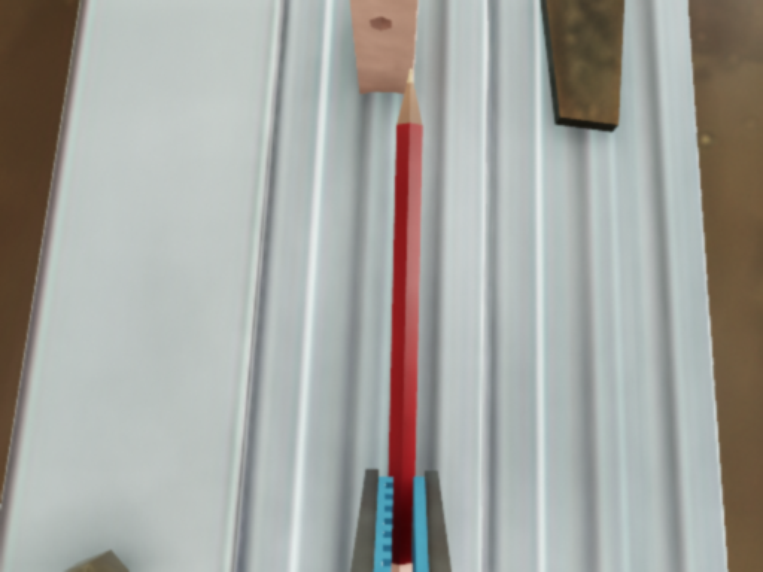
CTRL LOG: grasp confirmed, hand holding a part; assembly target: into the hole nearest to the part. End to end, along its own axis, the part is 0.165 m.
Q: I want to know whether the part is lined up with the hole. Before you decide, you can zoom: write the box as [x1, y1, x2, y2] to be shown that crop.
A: [320, 0, 520, 200]
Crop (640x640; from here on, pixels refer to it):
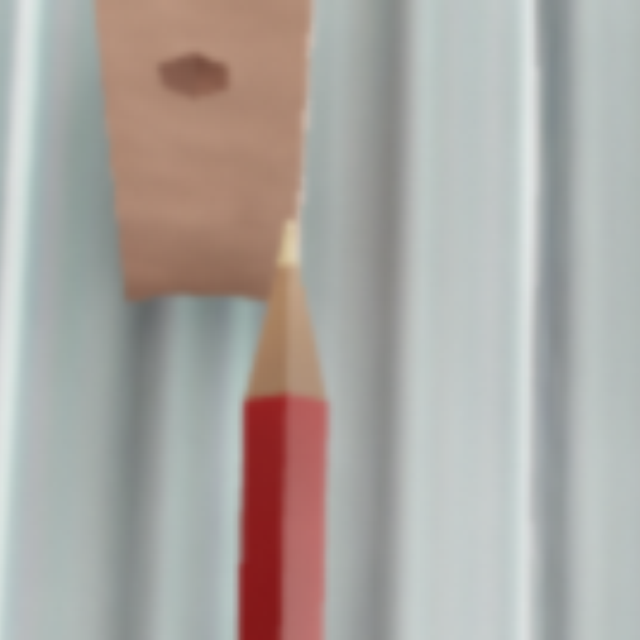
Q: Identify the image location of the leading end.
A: (289, 221)
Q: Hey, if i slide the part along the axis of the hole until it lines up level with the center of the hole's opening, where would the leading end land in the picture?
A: (295, 77)
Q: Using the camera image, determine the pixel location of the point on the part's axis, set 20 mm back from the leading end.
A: (284, 454)
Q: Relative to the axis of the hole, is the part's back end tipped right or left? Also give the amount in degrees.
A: 1.3° right
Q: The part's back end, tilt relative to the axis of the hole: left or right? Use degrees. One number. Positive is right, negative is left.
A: +1.3
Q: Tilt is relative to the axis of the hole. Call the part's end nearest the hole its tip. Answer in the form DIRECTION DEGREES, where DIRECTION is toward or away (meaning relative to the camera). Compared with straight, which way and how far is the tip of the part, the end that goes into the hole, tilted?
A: toward 9.0
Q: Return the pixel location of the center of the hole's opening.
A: (193, 76)
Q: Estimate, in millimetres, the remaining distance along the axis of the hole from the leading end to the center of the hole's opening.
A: 13.6 mm
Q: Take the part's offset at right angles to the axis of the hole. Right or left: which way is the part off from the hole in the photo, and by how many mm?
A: Right, 8.8 mm
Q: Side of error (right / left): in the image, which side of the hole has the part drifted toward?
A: Right
